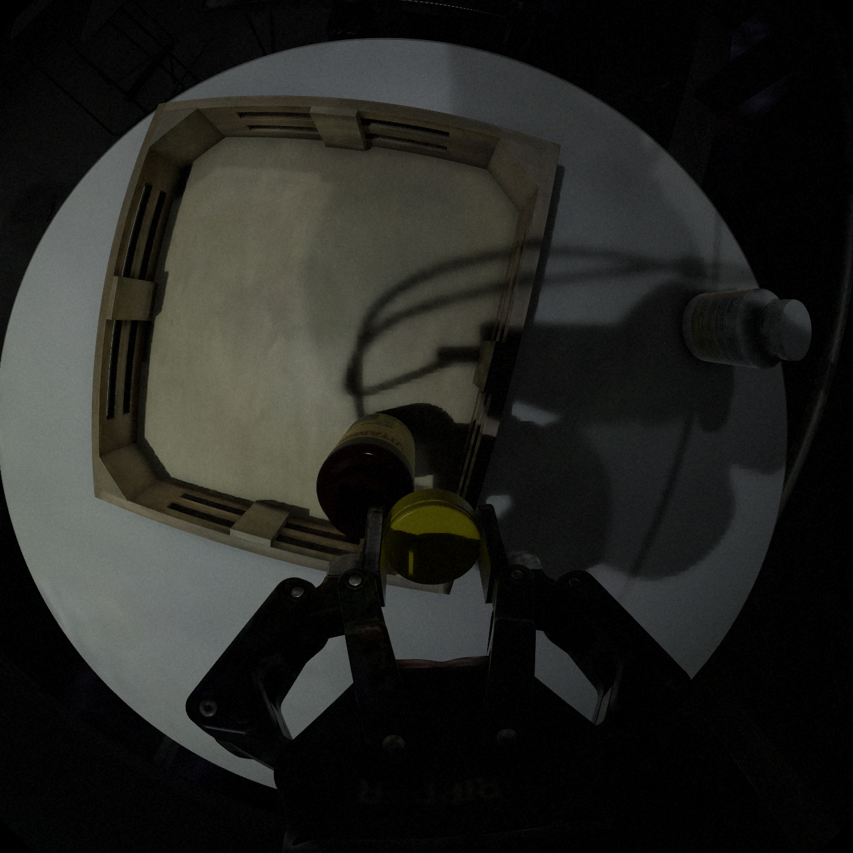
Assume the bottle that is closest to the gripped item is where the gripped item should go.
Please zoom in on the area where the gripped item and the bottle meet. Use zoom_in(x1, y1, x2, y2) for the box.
zoom_in(300, 370, 600, 670)
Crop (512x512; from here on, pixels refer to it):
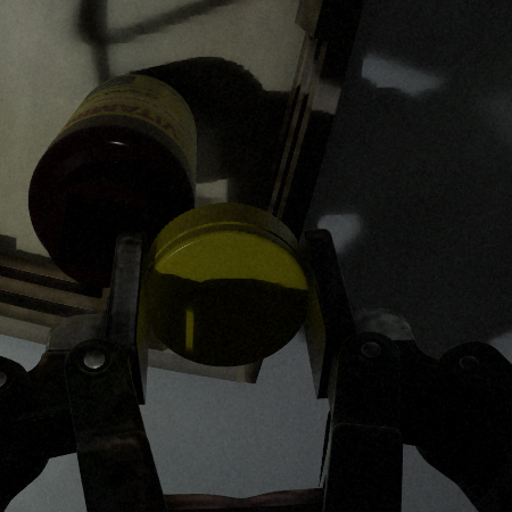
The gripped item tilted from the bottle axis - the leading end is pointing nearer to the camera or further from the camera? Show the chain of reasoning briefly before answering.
If it were straight, the gripped item would be seen about 27° from end-on
It's seen about 32° from end-on
Its rear end leans 32 - 27 = 5° further from the camera, so its leading end points nearer to the camera
So: Nearer
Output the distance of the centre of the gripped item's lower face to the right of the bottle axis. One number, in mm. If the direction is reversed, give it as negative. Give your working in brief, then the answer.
Leading end at [225, 272], bottle at [100, 235]
Gap along the axis ≈ 14.6 mm
Pushed straight on, it lands at [223, 248]
Its miss has a component of 123.3 px to the right
Scale that way ≈ 3.71 px/mm
Offset = 123.3 / 3.71 = 33.2 mm
So: 33.2
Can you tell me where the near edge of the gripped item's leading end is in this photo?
[237, 202]
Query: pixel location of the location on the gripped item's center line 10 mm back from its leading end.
[226, 294]
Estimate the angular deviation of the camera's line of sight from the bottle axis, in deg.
25
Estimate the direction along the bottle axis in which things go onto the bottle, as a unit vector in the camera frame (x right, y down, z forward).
[-0.02, -0.21, 0.98]
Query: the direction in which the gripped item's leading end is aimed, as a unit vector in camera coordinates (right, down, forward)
[-0.02, -0.29, 0.96]
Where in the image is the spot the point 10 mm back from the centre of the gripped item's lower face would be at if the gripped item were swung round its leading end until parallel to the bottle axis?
[226, 291]
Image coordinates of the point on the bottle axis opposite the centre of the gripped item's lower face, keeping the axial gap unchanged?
[93, 259]
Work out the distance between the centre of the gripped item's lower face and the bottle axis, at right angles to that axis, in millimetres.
33.3
